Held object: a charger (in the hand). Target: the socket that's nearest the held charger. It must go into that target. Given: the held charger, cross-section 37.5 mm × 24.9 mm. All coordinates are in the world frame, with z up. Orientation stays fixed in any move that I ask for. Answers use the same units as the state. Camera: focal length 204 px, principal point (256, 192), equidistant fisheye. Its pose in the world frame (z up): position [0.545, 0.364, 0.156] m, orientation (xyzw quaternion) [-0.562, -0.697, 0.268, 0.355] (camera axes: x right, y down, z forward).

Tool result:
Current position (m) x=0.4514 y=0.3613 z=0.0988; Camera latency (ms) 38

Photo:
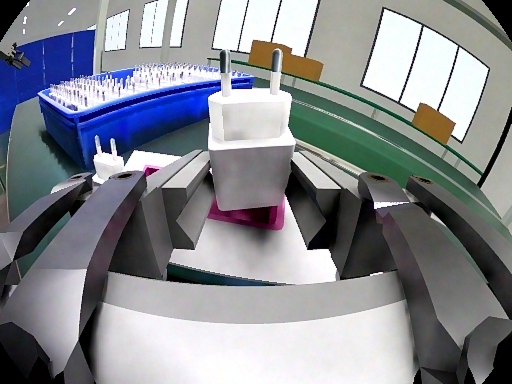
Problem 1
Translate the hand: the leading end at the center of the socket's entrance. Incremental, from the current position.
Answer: x=-0.0014 y=-0.0023 z=-0.0062
